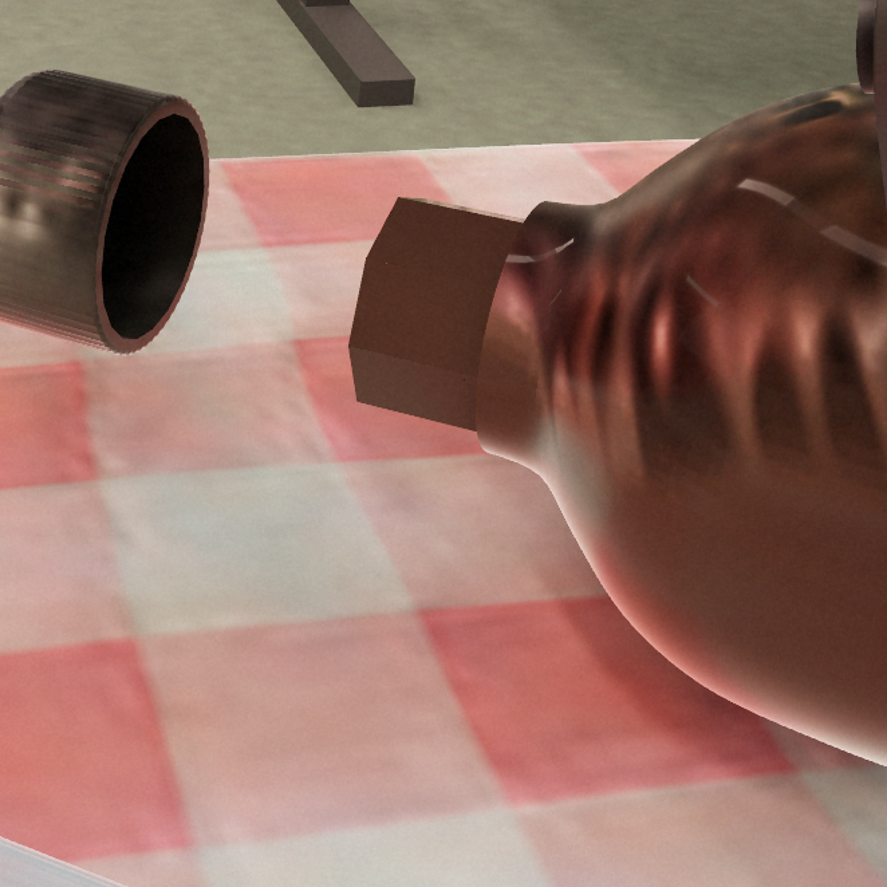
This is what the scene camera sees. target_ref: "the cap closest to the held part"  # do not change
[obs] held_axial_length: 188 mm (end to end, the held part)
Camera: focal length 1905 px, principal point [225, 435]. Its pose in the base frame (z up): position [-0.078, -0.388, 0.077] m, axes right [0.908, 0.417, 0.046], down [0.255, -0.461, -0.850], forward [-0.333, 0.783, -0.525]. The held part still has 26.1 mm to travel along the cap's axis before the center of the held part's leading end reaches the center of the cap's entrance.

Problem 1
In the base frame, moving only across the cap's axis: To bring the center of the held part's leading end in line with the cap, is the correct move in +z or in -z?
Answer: +z
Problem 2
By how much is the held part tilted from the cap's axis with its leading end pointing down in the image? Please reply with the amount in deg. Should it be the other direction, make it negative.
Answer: +1.1
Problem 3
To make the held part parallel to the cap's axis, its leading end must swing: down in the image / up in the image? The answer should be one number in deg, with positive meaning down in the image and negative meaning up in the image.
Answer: -1.1
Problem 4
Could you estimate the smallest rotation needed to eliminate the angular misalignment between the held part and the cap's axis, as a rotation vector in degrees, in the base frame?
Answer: [0, 2, 1]
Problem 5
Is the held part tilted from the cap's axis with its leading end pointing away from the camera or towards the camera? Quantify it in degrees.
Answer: Away, 1.8°
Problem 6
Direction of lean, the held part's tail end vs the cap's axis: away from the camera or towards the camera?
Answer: Towards
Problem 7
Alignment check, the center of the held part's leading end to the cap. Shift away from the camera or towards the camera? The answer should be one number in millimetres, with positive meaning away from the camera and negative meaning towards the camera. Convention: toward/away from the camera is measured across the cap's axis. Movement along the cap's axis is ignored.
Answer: -5
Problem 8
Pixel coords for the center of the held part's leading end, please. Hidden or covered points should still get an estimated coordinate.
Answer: [390, 298]
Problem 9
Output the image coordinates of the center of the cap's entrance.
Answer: [155, 227]
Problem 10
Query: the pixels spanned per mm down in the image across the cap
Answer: 9.3
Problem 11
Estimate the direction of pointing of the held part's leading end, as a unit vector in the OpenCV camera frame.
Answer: [-0.90, -0.23, 0.36]
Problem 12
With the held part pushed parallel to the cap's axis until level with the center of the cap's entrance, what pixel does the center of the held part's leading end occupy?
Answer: [169, 244]
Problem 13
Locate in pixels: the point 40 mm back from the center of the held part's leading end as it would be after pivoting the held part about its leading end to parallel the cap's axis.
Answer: [769, 391]
